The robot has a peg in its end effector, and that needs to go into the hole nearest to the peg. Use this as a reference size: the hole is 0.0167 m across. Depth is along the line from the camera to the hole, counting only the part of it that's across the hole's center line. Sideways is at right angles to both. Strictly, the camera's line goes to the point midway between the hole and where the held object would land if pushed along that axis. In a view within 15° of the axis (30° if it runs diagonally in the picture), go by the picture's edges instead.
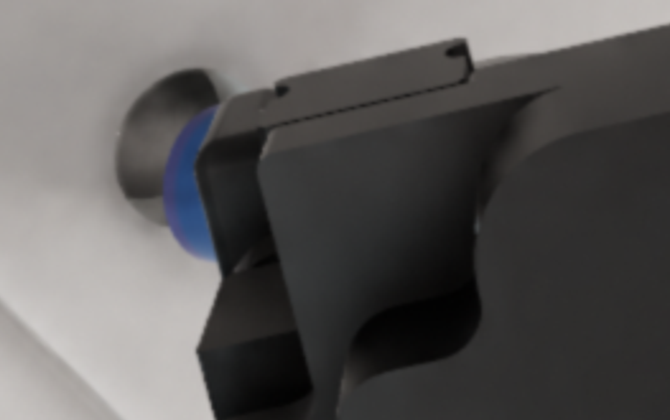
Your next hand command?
Tilt the peg's tail end 16° toward the bottom of the picture and 15° to the near side, pivoting on its leading end. Shift the peg 2 mm toward the top of the picture and 2 mm to the near side. Then push it straight in.
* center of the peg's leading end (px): (219, 182)
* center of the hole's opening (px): (193, 148)
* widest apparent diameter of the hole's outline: 164 px
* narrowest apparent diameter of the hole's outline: 143 px
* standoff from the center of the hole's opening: 6 mm
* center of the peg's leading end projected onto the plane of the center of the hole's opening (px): (199, 170)
